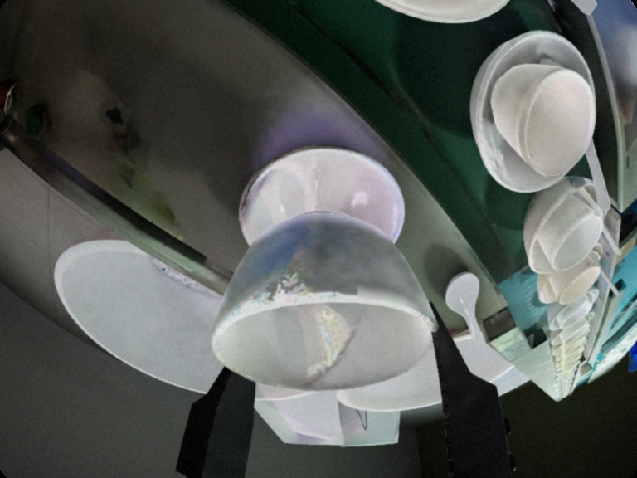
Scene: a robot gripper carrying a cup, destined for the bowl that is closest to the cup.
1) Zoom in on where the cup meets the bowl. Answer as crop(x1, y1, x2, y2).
crop(150, 10, 510, 370)
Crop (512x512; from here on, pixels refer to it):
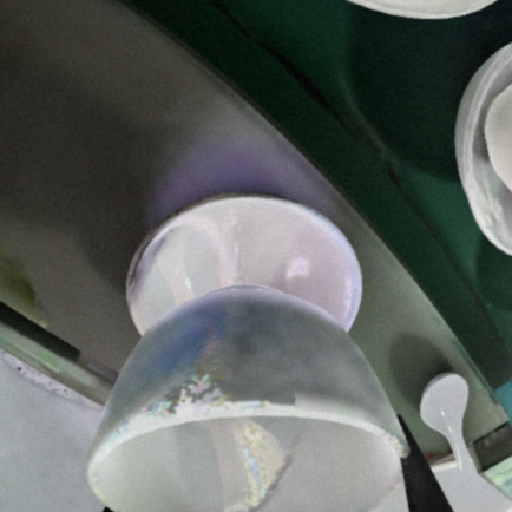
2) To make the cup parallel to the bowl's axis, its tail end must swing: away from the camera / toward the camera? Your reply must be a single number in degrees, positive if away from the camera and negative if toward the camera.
-1
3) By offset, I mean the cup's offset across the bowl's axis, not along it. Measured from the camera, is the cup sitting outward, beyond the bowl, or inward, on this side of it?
Inward
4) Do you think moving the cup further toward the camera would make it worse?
Yes
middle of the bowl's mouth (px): [245, 306]
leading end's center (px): [243, 339]
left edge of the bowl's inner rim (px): [134, 311]
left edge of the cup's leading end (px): [173, 342]
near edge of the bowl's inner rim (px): [241, 199]
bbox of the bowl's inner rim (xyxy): [132, 200, 356, 380]
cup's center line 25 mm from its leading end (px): [245, 408]
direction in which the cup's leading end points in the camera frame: [-0.02, -0.67, 0.74]
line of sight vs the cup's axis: 44 degrees
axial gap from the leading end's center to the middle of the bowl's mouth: 28.1 mm
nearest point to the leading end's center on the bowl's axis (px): [247, 361]
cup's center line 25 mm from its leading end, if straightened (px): [245, 407]
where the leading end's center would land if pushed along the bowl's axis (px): [241, 285]
